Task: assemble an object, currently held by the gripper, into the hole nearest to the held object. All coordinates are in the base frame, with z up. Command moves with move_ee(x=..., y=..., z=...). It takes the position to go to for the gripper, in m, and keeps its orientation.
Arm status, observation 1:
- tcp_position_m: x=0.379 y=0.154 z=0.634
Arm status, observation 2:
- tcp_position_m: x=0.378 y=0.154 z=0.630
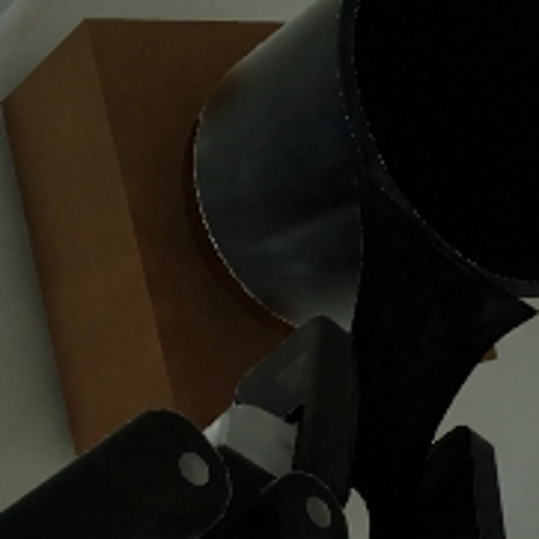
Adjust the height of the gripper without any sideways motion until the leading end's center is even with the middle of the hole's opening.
move_ee(x=0.378, y=0.154, z=0.605)
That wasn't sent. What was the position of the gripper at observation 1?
x=0.379 y=0.154 z=0.634
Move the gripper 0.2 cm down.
move_ee(x=0.378, y=0.154, z=0.628)
